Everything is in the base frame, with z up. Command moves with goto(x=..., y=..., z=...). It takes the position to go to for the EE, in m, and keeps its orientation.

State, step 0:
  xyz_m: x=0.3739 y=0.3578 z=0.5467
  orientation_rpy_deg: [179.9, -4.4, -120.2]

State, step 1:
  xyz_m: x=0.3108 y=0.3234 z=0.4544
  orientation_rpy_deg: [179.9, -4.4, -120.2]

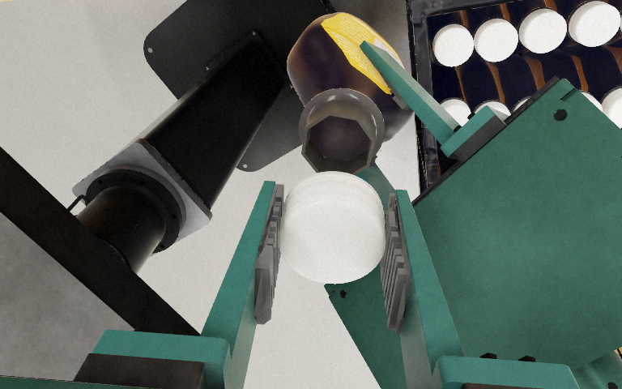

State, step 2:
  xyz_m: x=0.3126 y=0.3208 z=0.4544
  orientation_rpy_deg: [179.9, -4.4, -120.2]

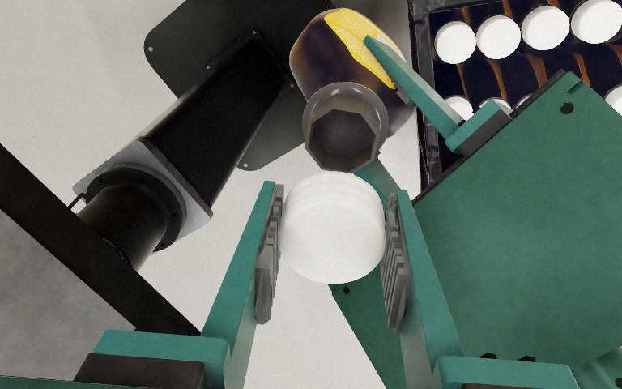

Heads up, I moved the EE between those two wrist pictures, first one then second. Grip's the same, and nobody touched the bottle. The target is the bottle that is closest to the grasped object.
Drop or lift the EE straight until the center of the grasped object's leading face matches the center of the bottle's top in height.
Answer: goto(x=0.3126, y=0.3208, z=0.4233)
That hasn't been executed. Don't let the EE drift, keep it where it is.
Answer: goto(x=0.3126, y=0.3208, z=0.4544)
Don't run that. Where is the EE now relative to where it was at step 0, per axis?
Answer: x=-0.0613 y=-0.0370 z=-0.0923
